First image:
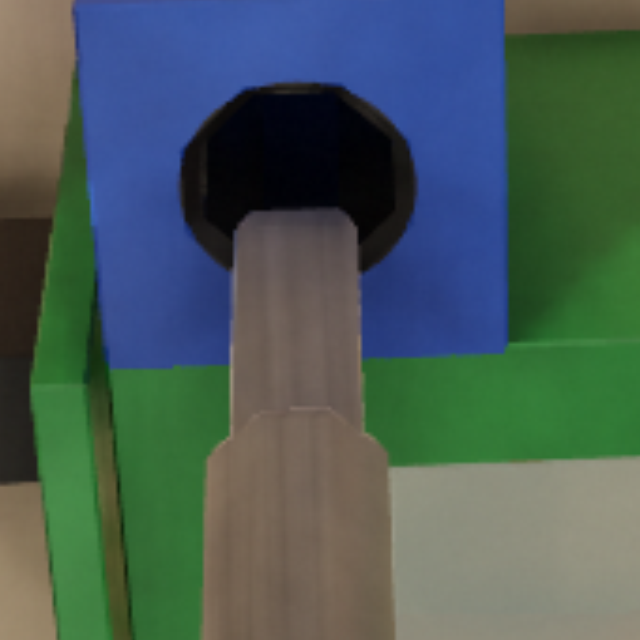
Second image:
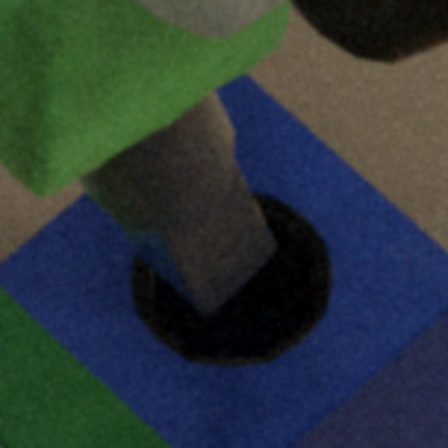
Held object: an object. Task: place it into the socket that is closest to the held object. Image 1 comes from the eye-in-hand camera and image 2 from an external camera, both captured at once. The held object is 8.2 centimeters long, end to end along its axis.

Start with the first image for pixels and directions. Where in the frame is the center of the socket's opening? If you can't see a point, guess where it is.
[297, 188]

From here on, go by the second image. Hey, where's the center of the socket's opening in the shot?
[231, 277]

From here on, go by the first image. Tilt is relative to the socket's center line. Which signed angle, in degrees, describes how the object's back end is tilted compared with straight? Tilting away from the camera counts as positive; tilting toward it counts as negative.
+12°

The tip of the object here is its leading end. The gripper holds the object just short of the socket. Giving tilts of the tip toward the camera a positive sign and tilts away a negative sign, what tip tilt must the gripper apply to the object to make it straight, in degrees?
-12°

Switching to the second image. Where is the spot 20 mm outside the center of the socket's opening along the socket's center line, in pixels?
[225, 154]

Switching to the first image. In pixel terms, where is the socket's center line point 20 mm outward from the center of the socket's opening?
[298, 344]

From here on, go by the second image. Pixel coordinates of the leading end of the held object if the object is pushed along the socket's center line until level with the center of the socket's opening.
[215, 289]

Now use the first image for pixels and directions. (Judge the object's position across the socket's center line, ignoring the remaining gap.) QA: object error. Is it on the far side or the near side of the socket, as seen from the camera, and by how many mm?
Far side, 2 mm

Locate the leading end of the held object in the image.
[297, 242]

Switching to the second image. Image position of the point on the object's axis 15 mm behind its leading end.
[178, 195]

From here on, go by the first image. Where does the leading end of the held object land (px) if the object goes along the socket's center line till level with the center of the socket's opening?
[297, 208]

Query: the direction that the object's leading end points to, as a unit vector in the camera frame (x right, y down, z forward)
[-0.02, -0.68, 0.74]

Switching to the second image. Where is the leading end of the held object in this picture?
[214, 262]

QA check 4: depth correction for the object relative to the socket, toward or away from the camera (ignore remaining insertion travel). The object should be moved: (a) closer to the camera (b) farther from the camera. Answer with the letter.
b

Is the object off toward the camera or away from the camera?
toward the camera

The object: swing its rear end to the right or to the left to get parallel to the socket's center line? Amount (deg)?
9° right

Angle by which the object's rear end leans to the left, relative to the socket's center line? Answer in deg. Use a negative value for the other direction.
9
